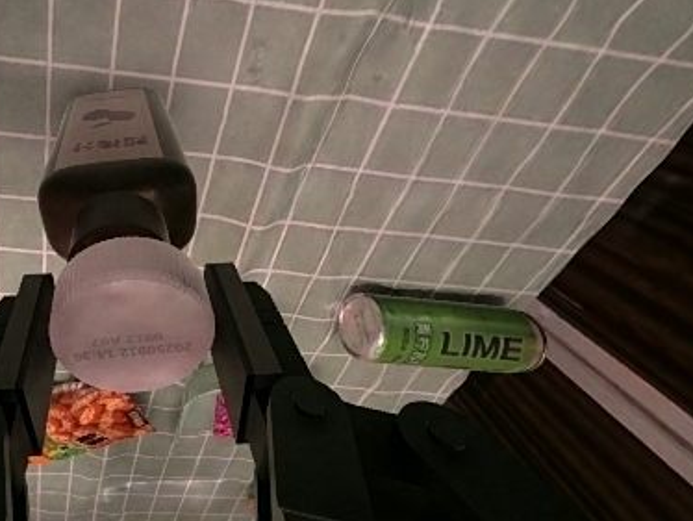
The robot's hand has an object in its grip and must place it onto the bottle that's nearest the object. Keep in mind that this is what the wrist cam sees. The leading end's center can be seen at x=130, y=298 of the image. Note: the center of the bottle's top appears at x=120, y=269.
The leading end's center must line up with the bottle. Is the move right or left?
Left
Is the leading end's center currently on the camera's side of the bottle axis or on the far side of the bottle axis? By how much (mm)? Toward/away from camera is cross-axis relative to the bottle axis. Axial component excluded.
Camera's side, 4.3 mm
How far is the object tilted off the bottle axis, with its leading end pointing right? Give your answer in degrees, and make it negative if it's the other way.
0
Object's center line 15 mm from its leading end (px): x=132, y=340
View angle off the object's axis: 42°
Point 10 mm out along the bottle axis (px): x=121, y=289
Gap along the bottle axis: 18.7 mm
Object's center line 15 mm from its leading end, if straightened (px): x=132, y=340
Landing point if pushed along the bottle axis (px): x=128, y=258
